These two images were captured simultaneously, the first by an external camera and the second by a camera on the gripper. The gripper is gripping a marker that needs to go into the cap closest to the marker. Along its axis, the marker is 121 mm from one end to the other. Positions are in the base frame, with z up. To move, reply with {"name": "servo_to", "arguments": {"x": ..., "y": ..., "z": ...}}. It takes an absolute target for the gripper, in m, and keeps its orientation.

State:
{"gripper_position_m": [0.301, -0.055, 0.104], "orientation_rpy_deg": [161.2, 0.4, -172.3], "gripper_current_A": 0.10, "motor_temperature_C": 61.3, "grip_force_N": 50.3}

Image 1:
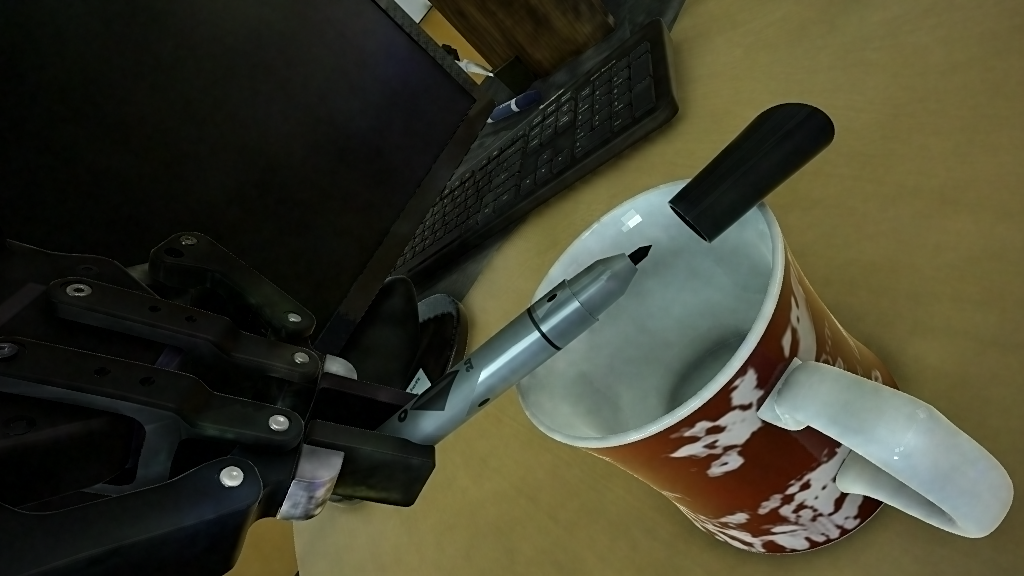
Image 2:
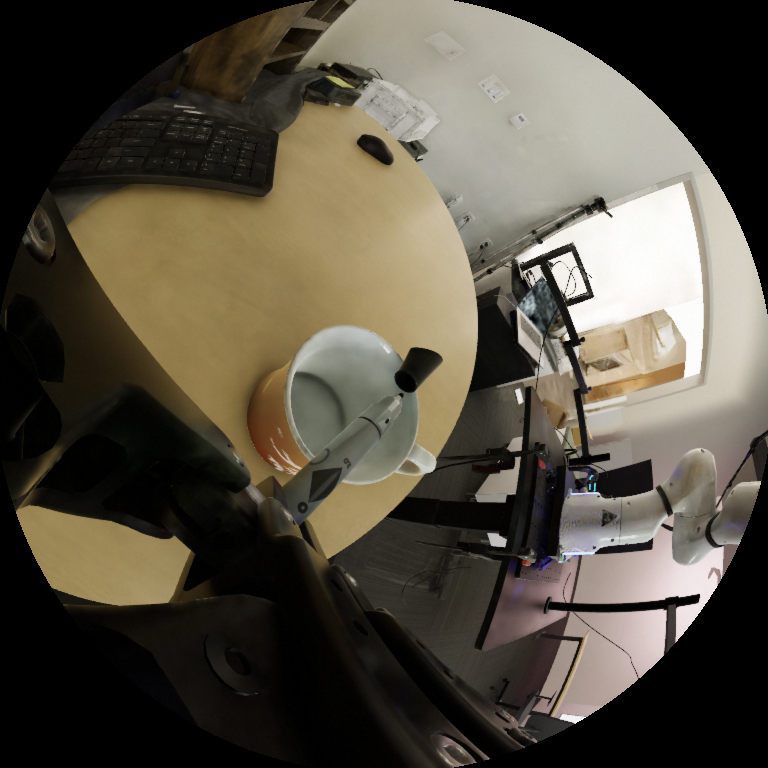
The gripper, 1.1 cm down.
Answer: {"name": "servo_to", "arguments": {"x": 0.301, "y": -0.055, "z": 0.093}}
